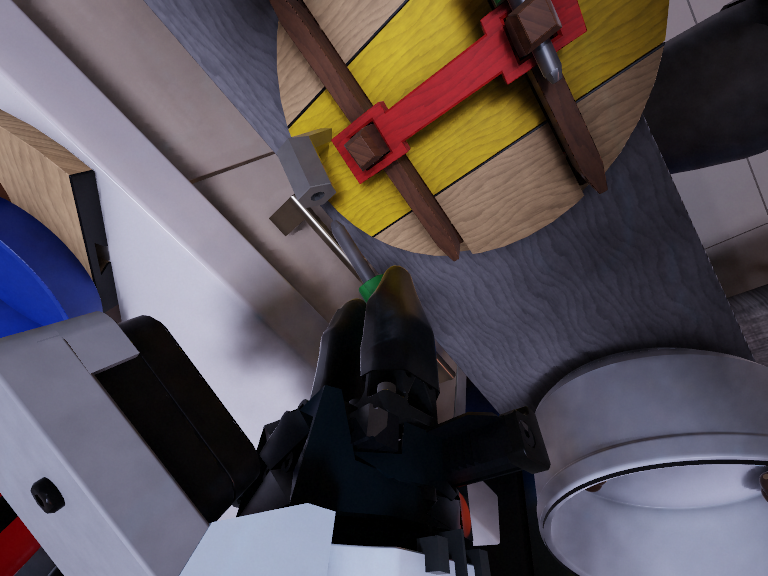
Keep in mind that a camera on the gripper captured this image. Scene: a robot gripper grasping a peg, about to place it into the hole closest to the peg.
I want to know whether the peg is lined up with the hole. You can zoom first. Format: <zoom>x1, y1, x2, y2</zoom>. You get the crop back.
<zoom>280, 160, 410, 290</zoom>
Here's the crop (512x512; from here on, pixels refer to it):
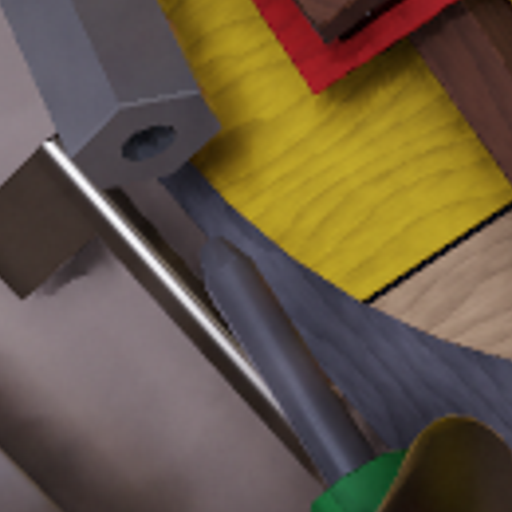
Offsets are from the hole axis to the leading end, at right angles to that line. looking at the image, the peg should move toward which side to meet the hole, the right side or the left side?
the left side
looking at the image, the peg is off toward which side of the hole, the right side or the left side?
the right side
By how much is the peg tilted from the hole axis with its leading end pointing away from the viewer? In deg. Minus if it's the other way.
2
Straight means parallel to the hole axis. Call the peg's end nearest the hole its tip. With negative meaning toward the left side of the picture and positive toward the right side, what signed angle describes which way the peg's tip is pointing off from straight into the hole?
-7°
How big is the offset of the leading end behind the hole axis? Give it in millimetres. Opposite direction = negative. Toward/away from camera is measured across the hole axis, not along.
0.2
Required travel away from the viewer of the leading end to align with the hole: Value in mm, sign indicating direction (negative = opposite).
-0.2
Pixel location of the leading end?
(210, 245)
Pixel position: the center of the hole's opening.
(148, 143)
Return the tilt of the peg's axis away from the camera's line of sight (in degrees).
65
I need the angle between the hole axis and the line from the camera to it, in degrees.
62
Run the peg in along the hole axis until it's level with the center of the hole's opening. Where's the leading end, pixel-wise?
(161, 138)
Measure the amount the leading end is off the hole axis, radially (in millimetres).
1.9
